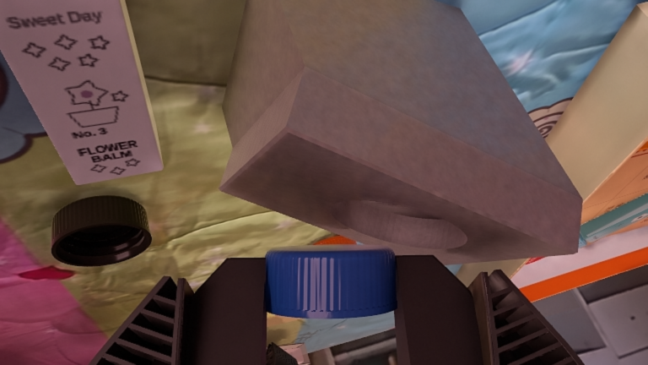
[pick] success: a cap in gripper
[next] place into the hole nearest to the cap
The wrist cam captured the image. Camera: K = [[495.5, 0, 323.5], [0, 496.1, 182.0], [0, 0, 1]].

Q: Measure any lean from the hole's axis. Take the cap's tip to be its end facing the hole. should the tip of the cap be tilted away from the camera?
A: yes
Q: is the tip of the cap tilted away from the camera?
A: no
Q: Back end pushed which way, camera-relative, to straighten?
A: Toward the camera.
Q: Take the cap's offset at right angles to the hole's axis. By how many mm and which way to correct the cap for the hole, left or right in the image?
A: 14.6 mm right
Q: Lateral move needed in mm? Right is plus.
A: 14.6 mm
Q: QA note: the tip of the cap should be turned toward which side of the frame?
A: Right
